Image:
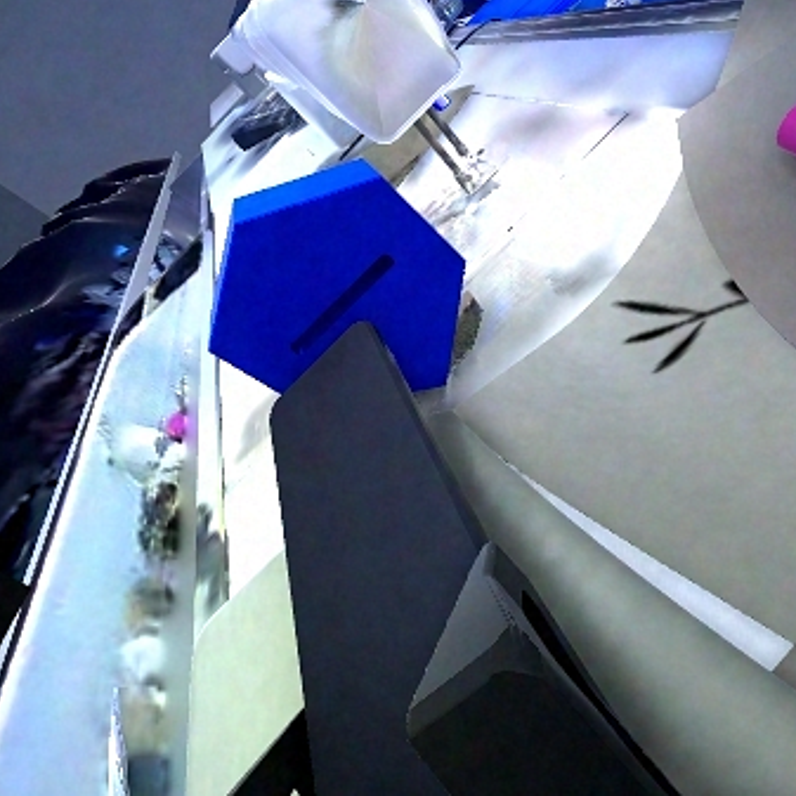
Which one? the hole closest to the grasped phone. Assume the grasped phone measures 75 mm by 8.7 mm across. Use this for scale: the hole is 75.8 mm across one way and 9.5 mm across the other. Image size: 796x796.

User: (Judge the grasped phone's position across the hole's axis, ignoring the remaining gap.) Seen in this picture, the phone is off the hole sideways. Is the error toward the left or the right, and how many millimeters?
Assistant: Toward the left, 21.6 mm
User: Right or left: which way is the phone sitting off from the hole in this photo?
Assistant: left
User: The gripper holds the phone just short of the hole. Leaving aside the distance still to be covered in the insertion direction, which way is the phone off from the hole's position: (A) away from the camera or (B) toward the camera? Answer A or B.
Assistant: A
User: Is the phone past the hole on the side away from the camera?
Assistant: Yes
